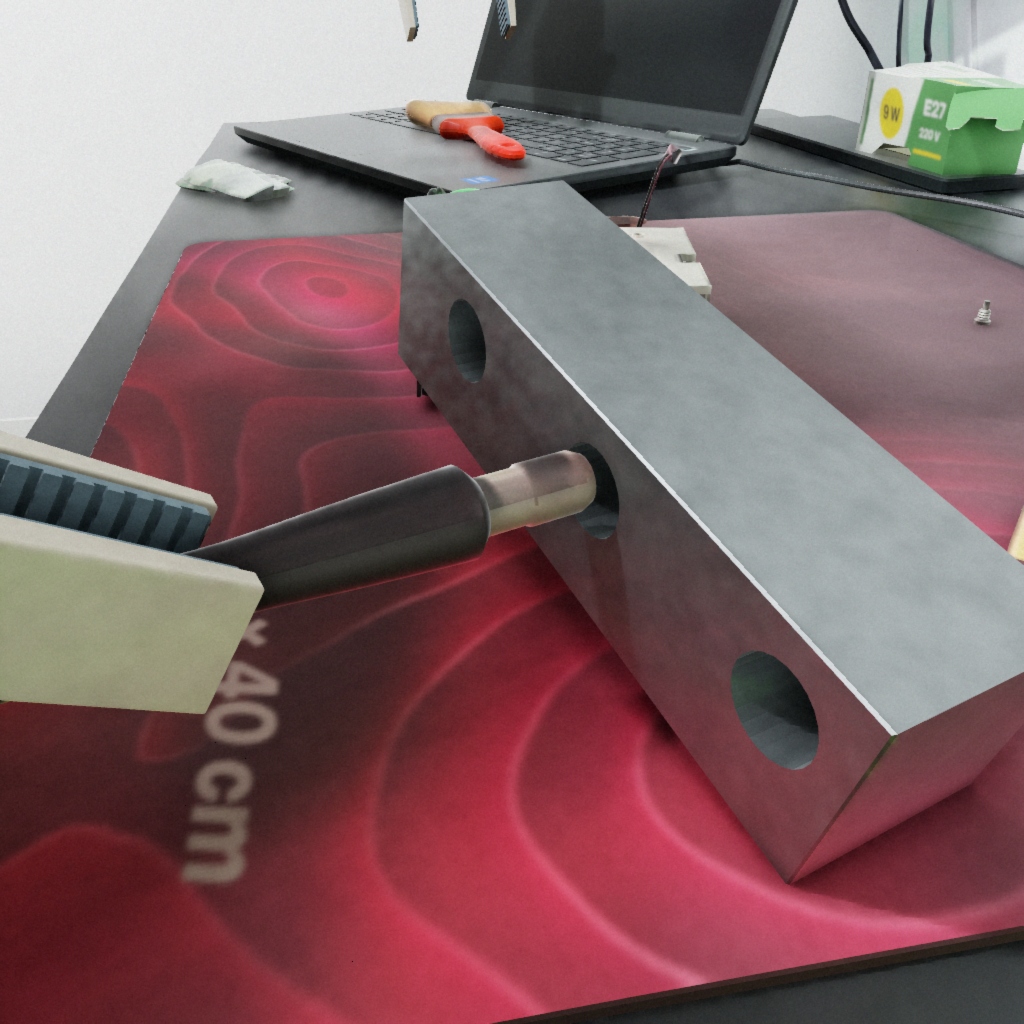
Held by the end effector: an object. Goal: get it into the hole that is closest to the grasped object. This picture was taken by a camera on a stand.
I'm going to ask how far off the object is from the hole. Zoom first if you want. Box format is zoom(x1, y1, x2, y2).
zoom(260, 260, 650, 650)
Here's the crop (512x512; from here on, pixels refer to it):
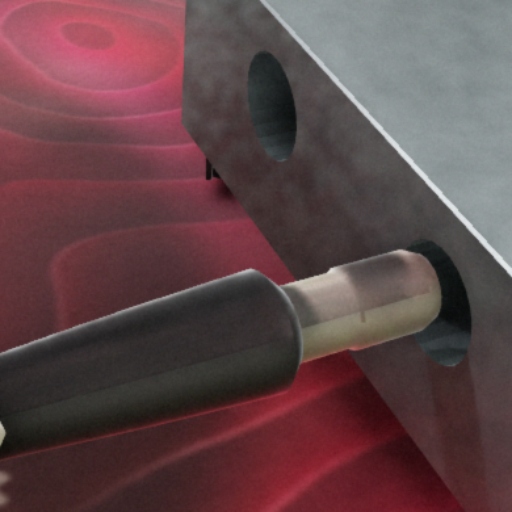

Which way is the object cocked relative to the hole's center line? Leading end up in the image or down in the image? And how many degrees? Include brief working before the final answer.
Leading end at (422, 286)
50 mm back along its center line: (59, 387)
If it were straight, that would be at (59, 386)
The difference has a component of 1.2 px down in the image
At about 8.61 px/mm, that's 1.2 / 8.61 = 0.1 mm
Its back end leans asin(0.1 / 50) = 0° that way
=> 0°

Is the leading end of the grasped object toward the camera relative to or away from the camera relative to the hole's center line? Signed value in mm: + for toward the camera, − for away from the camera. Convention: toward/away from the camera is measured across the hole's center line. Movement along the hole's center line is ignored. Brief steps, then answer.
Leading end at (422, 286), hole at (434, 303)
Gap along the axis ≈ 1.9 mm
Pushed straight in, it lands at (434, 283)
Its miss has a component of 5.6 px toward the camera
Scale that way ≈ 3.7 px/mm
Offset = 5.6 / 3.7 = 1.5 mm
=> 1.5
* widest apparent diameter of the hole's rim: 131 px
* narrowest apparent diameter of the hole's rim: 65 px
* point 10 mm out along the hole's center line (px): (370, 321)
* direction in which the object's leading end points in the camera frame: [0.88, -0.25, 0.41]
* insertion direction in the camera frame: [0.88, -0.25, 0.42]
